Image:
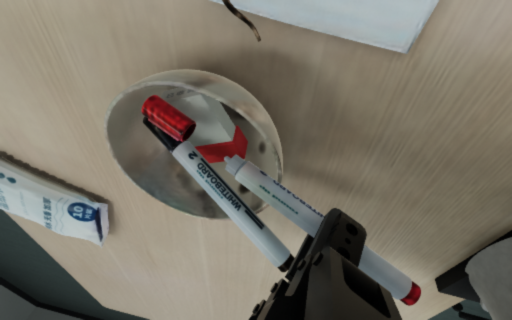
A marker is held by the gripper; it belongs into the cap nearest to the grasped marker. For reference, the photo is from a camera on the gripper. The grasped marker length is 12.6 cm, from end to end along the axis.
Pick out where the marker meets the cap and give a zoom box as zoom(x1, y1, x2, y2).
zoom(160, 110, 280, 230)
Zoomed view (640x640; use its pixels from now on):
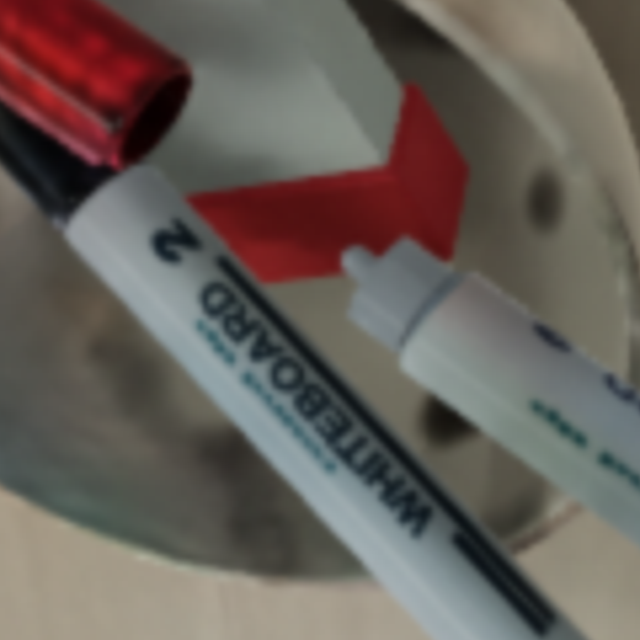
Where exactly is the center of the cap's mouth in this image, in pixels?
(156, 118)
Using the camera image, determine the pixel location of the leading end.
(344, 252)
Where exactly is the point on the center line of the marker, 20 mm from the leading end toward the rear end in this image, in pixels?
(485, 356)
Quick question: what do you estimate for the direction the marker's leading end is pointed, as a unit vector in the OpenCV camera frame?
[-0.80, -0.58, 0.17]
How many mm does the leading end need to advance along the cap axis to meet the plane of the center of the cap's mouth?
27 mm
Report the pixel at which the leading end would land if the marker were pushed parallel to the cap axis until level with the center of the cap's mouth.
(153, 119)
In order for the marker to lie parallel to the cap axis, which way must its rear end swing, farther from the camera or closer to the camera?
farther
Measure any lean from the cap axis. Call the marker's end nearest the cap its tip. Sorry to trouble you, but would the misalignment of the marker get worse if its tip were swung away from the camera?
Yes
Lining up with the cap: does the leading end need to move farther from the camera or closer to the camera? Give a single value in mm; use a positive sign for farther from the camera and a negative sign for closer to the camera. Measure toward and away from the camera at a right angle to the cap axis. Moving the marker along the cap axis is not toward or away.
1
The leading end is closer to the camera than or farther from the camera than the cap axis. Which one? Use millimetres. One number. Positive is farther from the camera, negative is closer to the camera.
-1
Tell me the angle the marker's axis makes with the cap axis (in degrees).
8
